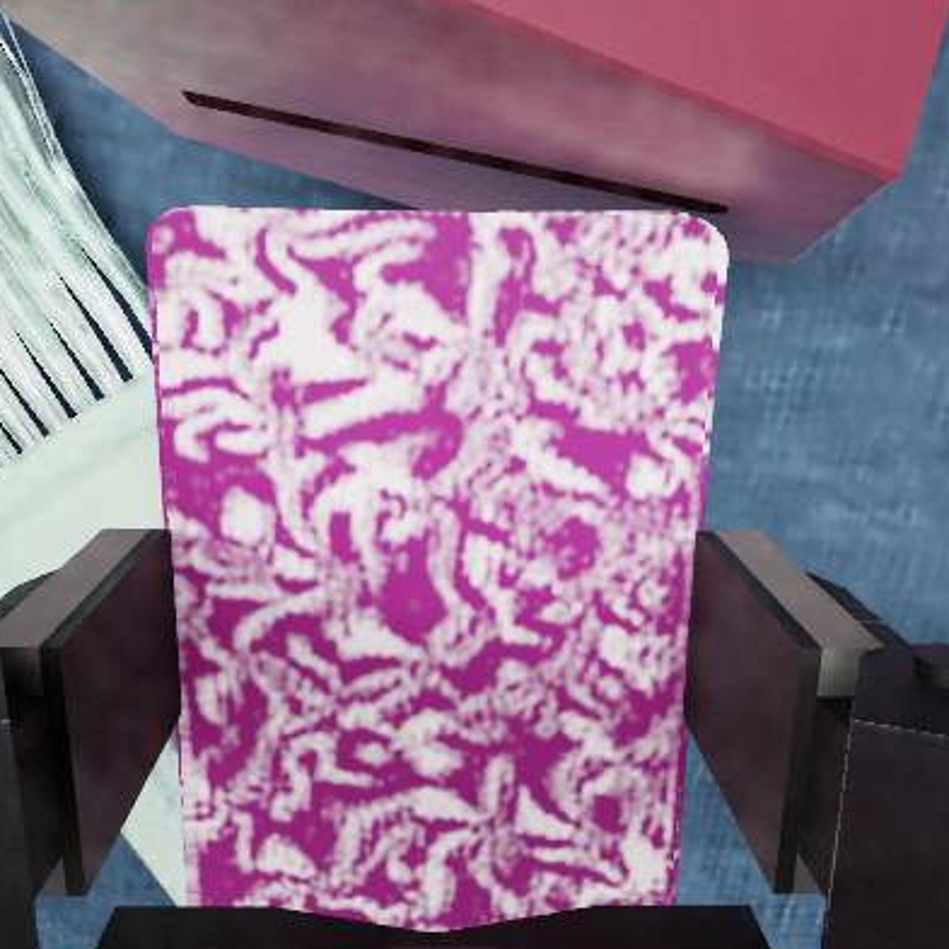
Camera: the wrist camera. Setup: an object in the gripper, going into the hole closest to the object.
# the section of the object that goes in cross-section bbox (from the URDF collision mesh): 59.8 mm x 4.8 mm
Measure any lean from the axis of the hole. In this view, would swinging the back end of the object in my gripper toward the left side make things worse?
No
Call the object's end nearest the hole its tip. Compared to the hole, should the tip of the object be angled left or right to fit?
Right.
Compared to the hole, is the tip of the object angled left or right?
Left.
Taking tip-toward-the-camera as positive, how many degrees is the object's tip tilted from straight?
6 degrees
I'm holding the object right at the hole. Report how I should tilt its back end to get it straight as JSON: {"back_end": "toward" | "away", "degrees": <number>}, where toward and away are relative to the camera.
{"back_end": "toward", "degrees": 6}
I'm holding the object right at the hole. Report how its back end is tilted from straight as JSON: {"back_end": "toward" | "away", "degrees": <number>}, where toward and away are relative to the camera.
{"back_end": "away", "degrees": 6}
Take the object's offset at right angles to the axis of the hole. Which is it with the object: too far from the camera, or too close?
Too close to the camera, 8.1 mm.
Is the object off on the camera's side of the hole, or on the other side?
the camera's side
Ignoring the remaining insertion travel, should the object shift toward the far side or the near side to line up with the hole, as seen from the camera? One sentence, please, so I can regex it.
It should shift toward the far side.
